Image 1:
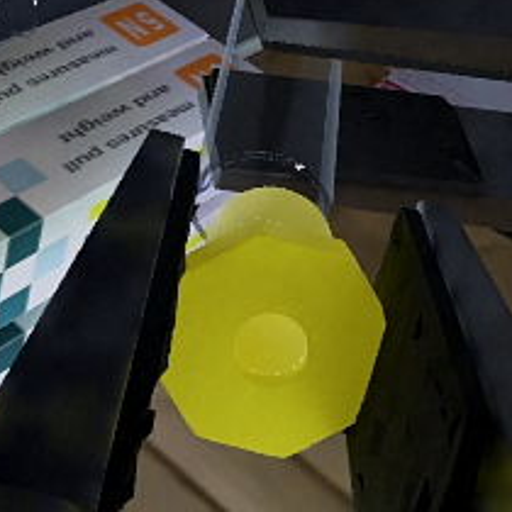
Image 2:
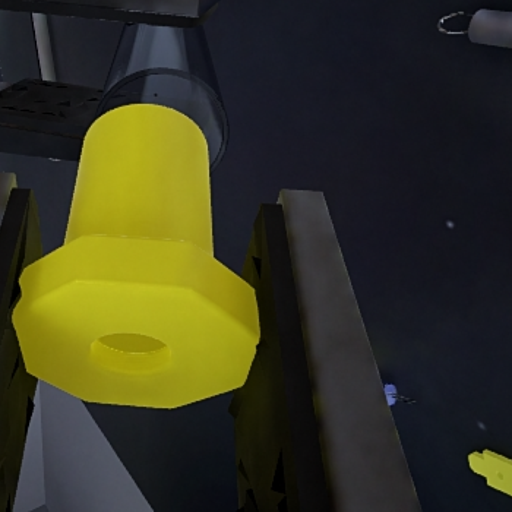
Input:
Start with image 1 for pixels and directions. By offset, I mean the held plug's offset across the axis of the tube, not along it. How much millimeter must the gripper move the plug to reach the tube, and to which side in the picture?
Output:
1.9 mm to the left
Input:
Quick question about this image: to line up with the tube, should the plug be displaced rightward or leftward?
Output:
It should be displaced leftward.
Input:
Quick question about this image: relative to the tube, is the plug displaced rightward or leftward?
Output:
It's displaced rightward.
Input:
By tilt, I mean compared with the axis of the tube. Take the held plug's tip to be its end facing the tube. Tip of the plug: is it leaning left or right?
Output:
Left.
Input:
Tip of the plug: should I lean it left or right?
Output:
Right.
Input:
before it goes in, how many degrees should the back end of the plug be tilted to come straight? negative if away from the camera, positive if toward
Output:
-20.2°
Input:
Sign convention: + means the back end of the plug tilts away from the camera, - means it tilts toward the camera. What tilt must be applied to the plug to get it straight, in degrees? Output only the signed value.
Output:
+20.2
